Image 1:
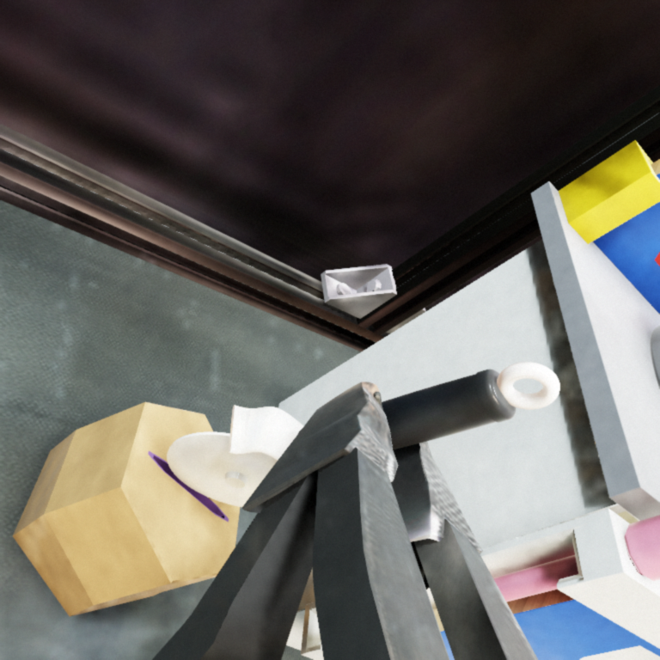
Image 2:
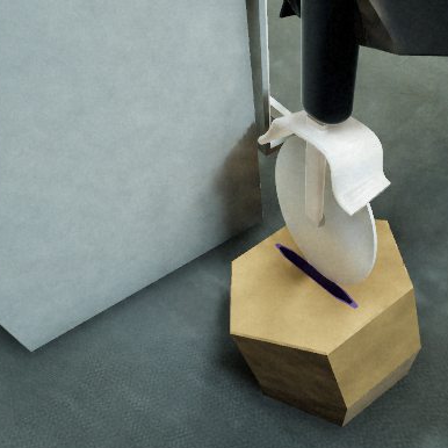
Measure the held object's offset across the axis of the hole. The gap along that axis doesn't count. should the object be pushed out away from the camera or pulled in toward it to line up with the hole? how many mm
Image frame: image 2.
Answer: pushed out away from the camera, 1.4 mm

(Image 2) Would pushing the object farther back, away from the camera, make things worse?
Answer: No

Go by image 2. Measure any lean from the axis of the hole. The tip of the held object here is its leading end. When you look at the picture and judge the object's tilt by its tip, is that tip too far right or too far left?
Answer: The tip is too far left.

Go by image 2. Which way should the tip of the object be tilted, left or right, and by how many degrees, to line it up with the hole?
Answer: Right, 15 degrees

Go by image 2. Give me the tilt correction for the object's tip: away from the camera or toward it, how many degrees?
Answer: Toward the camera, 4°

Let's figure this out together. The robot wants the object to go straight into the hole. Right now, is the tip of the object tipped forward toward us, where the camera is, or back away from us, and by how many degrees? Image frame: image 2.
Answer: Back away from us, 4 degrees.

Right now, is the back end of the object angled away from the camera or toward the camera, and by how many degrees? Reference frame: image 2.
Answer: Toward the camera, 4 degrees

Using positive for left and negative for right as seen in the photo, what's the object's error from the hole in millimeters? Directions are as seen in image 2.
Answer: -1.8 mm

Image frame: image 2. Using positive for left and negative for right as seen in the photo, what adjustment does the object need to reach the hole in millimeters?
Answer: +1.8 mm
